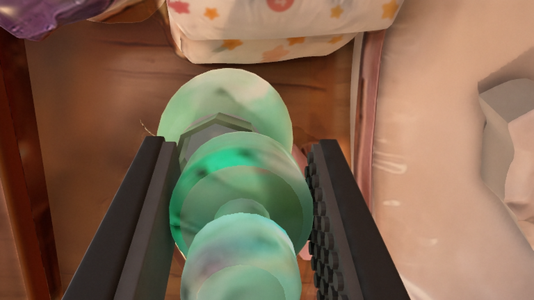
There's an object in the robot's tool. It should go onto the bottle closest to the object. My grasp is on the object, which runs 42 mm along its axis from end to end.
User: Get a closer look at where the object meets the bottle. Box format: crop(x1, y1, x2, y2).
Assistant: crop(80, 0, 380, 300)
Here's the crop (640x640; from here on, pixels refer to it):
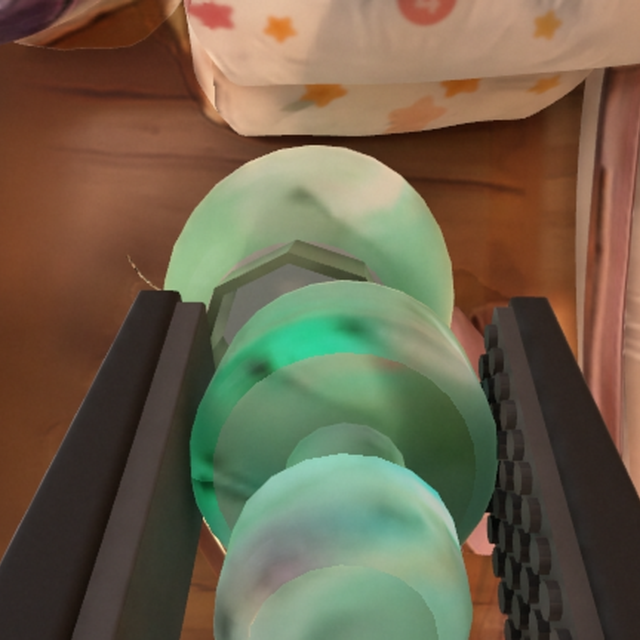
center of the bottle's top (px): (296, 354)
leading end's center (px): (346, 405)
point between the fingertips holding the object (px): (346, 368)
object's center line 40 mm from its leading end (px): (344, 625)
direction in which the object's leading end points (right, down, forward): [-0.07, -0.30, 0.95]
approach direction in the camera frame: [-0.06, -0.23, 0.97]
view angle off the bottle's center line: 17°
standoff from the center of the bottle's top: 6.1 mm
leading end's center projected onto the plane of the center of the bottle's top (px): (347, 389)
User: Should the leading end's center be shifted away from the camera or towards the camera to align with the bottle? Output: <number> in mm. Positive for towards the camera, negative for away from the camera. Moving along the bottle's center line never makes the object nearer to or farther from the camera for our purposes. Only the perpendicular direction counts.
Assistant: +3.9
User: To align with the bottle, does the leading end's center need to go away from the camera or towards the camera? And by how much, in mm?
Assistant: towards, 3.9 mm
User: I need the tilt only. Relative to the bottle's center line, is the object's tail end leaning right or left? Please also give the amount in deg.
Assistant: right, 1°
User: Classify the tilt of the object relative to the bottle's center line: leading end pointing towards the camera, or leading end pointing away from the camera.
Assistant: towards
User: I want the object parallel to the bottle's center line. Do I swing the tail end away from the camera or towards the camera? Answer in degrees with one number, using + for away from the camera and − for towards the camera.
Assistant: -4
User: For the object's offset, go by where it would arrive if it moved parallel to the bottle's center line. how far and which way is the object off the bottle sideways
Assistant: 7.5 mm right
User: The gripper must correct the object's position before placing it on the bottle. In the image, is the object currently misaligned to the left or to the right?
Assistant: To the right
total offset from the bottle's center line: 8.5 mm
